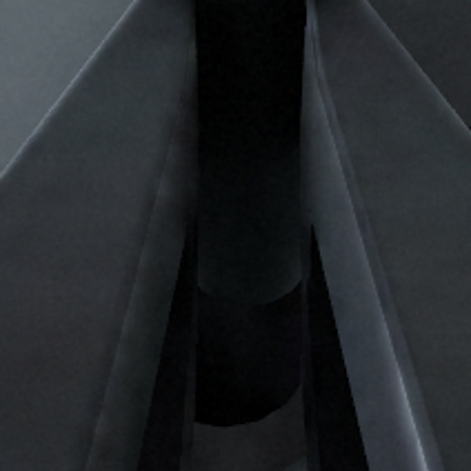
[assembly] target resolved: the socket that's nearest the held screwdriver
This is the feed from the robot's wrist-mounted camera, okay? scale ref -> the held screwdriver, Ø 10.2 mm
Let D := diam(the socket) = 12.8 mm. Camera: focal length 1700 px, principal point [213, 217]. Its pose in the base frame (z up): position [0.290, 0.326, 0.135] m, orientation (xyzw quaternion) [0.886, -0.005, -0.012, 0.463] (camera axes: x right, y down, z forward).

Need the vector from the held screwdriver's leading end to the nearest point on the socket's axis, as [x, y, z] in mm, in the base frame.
[-1.7, 0.0, 6.3]
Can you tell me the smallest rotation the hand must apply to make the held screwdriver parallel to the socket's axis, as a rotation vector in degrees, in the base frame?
[-1, 0, 0]
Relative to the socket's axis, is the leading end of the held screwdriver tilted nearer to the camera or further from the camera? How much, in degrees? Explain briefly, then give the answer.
If it were straight, the held screwdriver would be seen about 33° from end-on
It's seen about 32° from end-on
Its tail end leans 33 - 32 = 1° nearer to the camera, so its leading end points further from the camera
Answer: 1 degree further
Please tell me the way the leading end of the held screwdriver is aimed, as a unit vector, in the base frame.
[-0.01, -1.00, -0.02]
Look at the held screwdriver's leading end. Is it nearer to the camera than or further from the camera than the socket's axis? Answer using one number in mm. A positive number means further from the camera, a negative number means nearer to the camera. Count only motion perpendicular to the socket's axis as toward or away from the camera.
6.2
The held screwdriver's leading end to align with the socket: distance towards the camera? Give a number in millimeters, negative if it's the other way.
6.2
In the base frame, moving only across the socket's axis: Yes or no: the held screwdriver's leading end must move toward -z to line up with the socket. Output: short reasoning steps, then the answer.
Move to the right ≈ -1.8 mm, along [1.00, 0.00, -0.02]
Move further from the camera ≈ -6.2 mm, along [-0.02, 0.00, -1.00]
z: -1.8 × -0.02 + -6.2 × -1.0 = 6.2 mm
Answer: No
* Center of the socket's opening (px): [224, 351]
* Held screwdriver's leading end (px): [246, 266]
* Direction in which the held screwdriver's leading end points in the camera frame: [0.01, 0.56, 0.83]
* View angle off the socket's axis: 30 degrees
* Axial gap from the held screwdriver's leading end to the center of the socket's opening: 2.2 mm
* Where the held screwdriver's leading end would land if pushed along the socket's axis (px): [246, 281]
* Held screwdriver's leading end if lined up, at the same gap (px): [223, 336]
